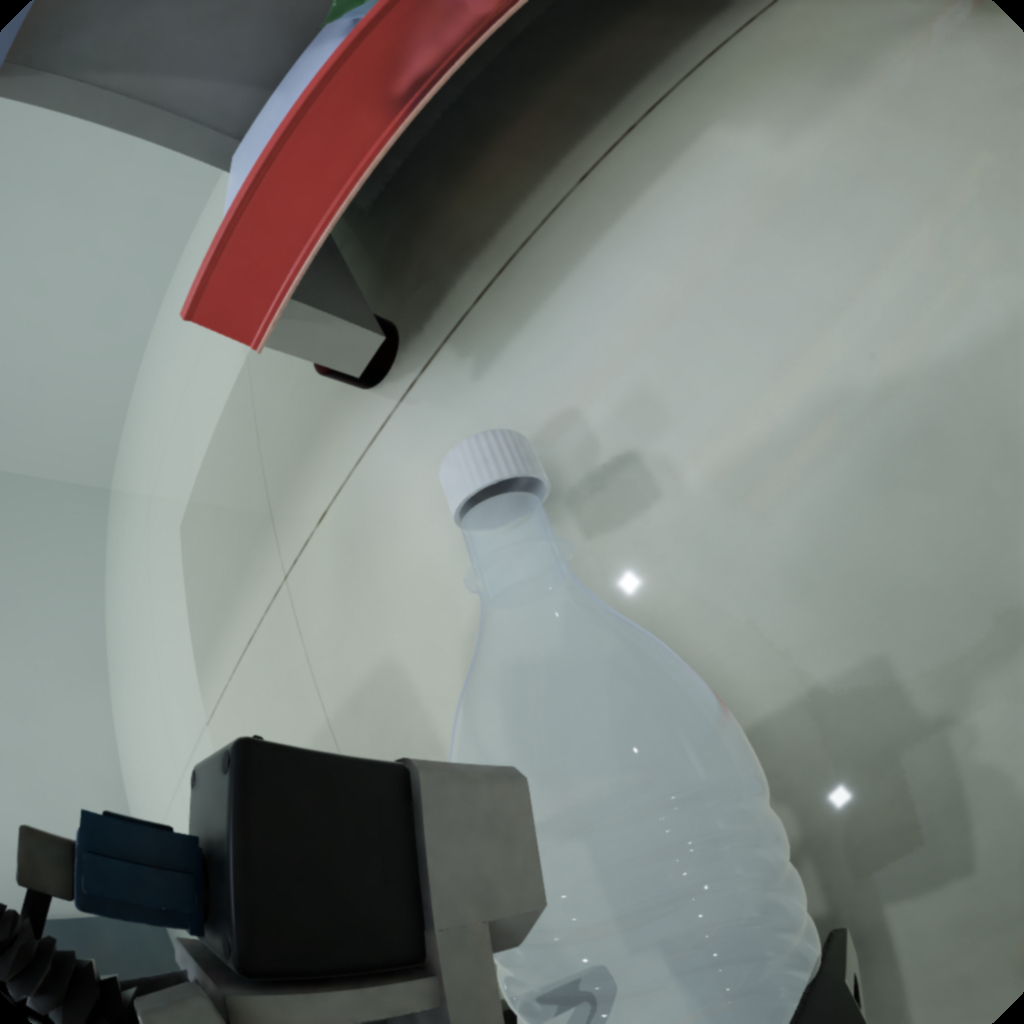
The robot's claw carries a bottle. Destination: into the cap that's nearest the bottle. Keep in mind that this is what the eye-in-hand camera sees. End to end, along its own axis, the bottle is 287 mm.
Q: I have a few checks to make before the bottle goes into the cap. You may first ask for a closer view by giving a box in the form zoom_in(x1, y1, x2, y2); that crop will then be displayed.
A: zoom_in(260, 320, 730, 790)
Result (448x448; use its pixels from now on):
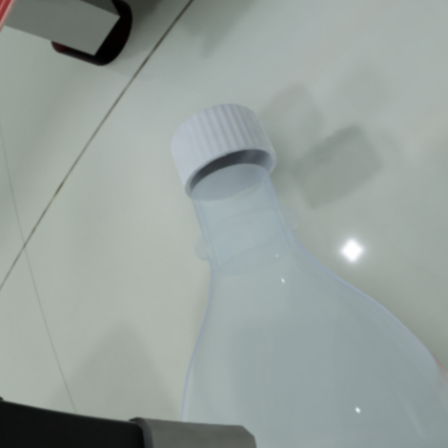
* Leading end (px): (230, 187)
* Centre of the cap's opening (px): (231, 175)
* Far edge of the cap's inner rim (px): (238, 192)
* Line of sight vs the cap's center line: 63°
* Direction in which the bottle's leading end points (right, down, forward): [-0.30, -0.83, 0.48]
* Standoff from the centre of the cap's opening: 2 mm
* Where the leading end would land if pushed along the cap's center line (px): (228, 182)
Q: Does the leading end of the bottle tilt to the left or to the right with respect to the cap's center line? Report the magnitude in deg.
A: 2° right
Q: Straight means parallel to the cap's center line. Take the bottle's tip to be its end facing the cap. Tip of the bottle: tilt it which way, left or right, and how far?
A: 2° to the left
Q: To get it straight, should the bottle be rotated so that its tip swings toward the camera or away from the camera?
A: Toward the camera
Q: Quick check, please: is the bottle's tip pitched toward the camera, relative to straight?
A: No
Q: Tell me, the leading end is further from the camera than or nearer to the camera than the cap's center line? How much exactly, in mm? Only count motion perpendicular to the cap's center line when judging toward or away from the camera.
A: 3 mm further
